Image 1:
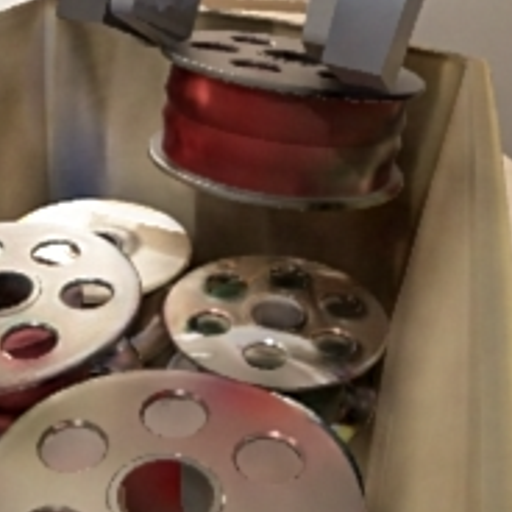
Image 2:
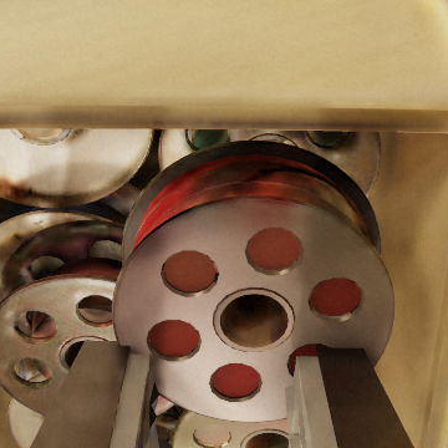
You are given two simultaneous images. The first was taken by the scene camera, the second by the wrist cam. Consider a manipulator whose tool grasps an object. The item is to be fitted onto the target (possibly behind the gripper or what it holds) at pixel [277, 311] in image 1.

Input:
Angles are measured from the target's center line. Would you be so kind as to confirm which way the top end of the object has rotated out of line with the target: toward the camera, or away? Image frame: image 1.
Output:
Away
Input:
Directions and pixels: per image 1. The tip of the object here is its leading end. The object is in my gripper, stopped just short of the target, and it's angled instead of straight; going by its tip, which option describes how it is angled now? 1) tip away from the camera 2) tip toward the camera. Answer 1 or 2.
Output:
2
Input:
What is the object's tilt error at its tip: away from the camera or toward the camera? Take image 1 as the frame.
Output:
The tip is off by 5° toward the camera.
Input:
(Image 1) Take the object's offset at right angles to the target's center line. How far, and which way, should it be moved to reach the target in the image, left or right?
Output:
1.8 mm right
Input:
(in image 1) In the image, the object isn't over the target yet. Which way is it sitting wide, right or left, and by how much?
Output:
Left, 1.8 mm
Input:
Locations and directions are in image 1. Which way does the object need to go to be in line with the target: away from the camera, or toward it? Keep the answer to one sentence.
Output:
It needs to go toward the camera.
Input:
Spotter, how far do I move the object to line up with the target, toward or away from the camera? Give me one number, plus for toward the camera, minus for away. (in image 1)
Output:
+1.0 mm
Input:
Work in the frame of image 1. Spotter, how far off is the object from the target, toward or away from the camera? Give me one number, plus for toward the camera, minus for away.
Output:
-1.0 mm
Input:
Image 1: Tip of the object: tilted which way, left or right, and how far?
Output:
2° to the left
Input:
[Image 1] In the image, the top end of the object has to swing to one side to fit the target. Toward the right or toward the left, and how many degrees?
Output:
Toward the left, 2°
